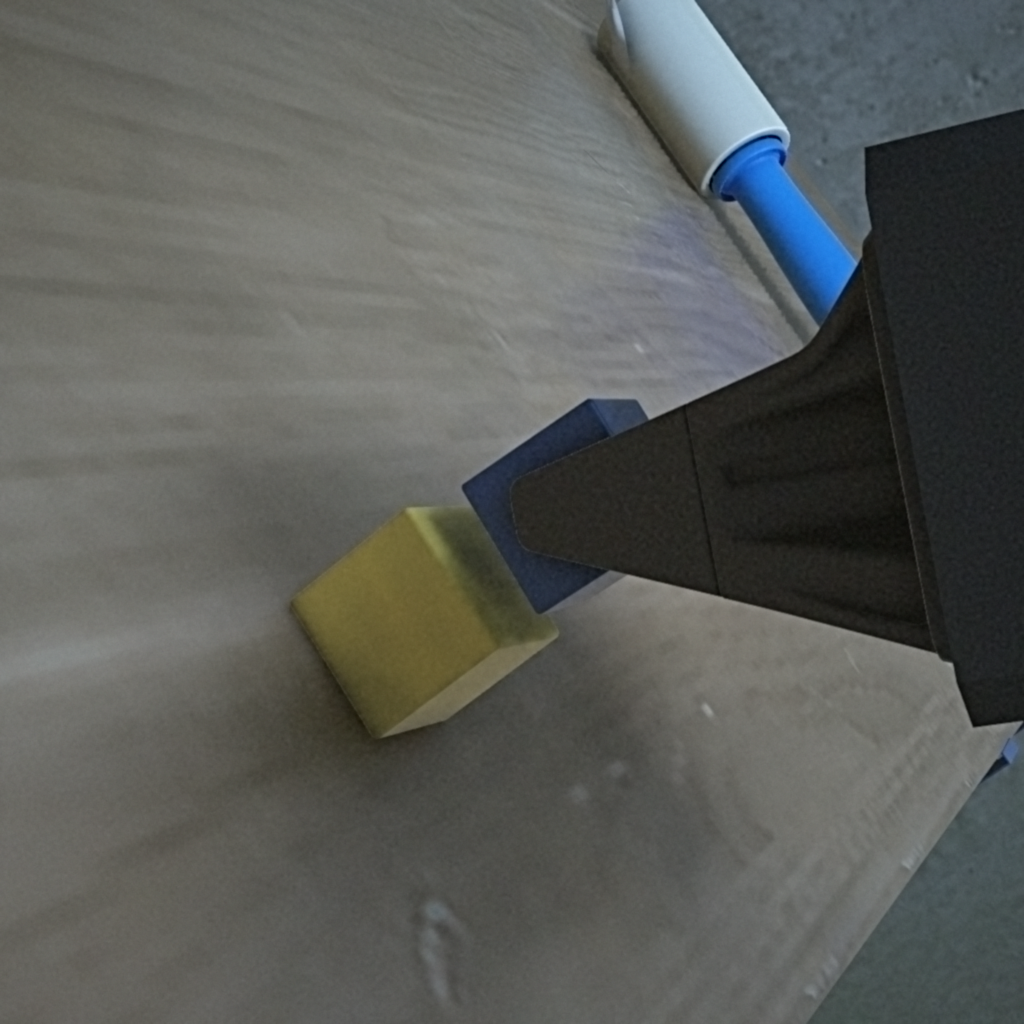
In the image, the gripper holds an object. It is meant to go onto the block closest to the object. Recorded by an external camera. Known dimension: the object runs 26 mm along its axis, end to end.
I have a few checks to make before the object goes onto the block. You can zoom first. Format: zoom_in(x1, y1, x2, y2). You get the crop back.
zoom_in(280, 440, 620, 780)
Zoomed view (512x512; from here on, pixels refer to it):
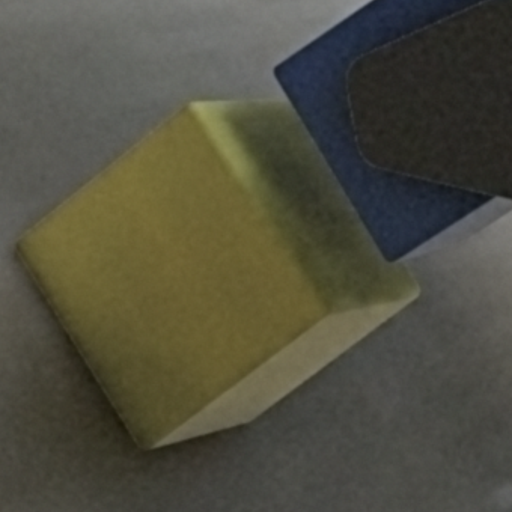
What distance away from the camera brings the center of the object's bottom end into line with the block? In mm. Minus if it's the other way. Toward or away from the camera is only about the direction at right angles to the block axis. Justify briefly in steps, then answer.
Leading end at (368, 159), block at (312, 197)
Gap along the axis ≈ 7.6 mm
Pushed straight on, it lands at (316, 199)
Its miss has a component of 2.3 px further from the camera
Scale that way ≈ 3.23 px/mm
Offset = 2.3 / 3.23 = 0.7 mm
Answer: -0.7
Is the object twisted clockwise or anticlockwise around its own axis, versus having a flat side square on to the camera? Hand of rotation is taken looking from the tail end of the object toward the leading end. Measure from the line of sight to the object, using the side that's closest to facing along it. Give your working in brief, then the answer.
Across its leading end, its midline runs from (311, 64) to (425, 254)
Square to the camera, that would run from (306, 66) to (429, 252)
So it's rolled about 7° clockwise
Answer: Clockwise
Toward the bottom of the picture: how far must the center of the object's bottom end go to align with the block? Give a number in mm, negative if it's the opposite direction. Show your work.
Leading end at (368, 159), block at (312, 197)
Gap along the axis ≈ 7.6 mm
Pushed straight on, it lands at (316, 199)
Its miss has a component of 3.8 px toward the bottom of the picture
Scale that way ≈ 9.18 px/mm
Offset = 3.8 / 9.18 = 0.4 mm
Answer: -0.4
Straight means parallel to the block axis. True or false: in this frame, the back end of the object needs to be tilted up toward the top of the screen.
True
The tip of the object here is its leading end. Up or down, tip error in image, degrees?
Up 4°
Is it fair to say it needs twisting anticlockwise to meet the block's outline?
No
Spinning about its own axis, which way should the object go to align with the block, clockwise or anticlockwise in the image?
It should go clockwise.
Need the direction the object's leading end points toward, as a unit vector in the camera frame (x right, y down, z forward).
[-0.79, 0.53, 0.32]
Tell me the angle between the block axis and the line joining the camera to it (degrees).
69 degrees
